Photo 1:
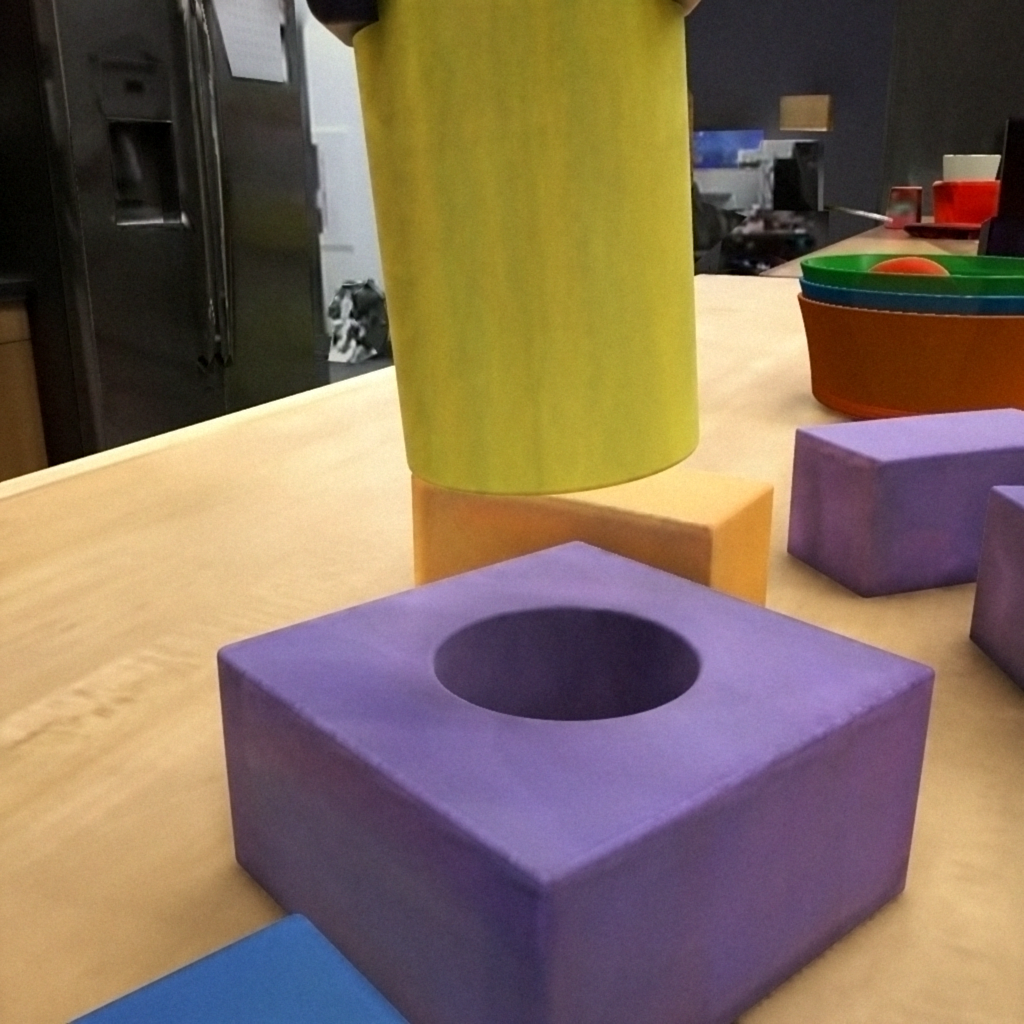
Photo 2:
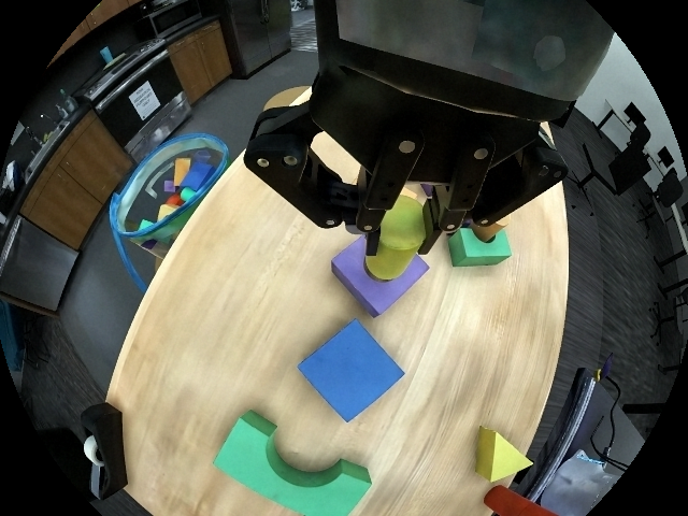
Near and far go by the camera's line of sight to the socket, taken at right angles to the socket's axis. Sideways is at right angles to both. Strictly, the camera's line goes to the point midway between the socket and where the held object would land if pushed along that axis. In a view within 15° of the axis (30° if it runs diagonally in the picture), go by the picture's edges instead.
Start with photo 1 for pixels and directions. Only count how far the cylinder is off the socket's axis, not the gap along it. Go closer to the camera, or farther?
Farther.
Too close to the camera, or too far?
Too close.
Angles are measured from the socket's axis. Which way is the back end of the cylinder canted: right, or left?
It's canted left.
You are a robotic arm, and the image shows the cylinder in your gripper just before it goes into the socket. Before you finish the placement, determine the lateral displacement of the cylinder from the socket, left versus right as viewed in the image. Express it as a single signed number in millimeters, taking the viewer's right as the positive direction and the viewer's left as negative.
-2 mm
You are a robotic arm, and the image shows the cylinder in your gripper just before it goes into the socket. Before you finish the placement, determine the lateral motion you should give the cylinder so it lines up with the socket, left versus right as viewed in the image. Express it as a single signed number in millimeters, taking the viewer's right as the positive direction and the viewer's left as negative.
+2 mm
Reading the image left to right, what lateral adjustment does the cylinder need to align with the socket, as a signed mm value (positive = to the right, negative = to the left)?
+2 mm
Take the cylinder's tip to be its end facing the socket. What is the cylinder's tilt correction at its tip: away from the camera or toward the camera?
The tip needs 2° toward the camera.
